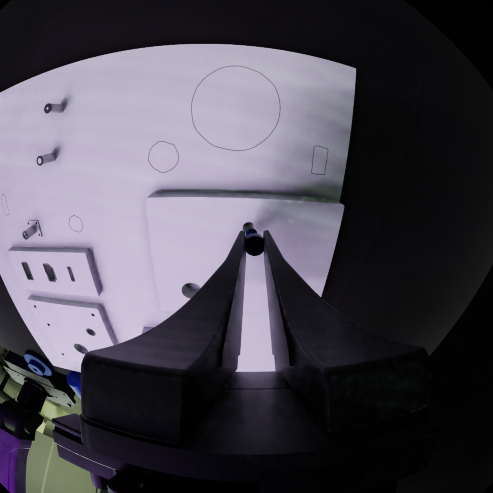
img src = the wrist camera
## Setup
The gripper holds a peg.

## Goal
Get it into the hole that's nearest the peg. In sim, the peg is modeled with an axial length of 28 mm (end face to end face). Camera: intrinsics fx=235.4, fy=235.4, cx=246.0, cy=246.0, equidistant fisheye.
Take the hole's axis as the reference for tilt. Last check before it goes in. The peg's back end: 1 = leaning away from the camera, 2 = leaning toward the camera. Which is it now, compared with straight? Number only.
2
